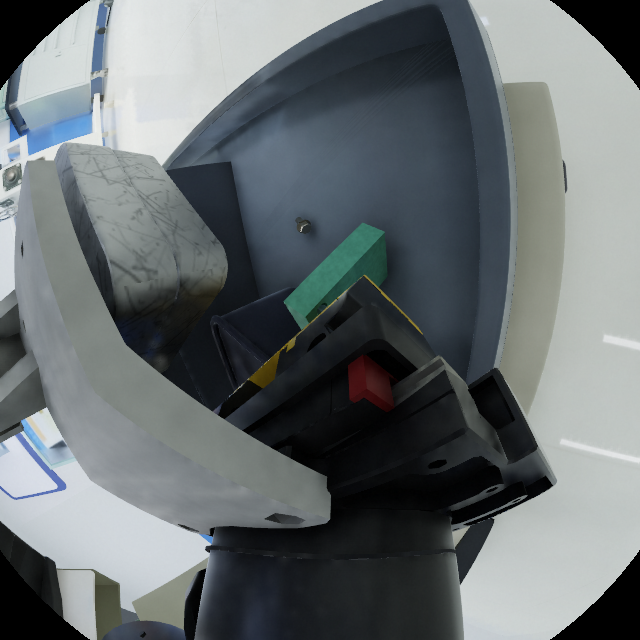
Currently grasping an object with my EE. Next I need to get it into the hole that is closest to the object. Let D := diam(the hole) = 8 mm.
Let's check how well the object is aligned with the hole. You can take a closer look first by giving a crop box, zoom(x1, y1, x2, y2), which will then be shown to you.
zoom(260, 250, 360, 350)
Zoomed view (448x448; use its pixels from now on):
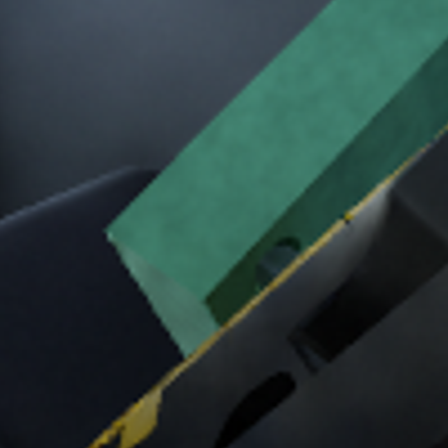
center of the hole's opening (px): (278,266)
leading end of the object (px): (275,268)
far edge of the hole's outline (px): (292,275)
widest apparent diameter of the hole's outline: 68 px
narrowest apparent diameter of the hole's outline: 34 px
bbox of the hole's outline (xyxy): [255, 236, 301, 295]
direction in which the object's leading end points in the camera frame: [-0.63, -0.46, 0.63]
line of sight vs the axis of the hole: 60°
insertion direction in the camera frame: [-0.72, -0.50, 0.48]
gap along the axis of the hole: 0.7 mm
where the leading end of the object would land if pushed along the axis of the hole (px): (270,264)

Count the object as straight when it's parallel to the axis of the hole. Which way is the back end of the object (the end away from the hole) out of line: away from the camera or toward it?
Toward it

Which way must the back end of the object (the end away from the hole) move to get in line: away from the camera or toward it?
Away from the camera

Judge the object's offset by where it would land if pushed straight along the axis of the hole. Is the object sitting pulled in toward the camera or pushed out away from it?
Pulled in toward the camera, 1.8 mm.

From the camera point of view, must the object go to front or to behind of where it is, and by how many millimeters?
To behind, 1.8 mm
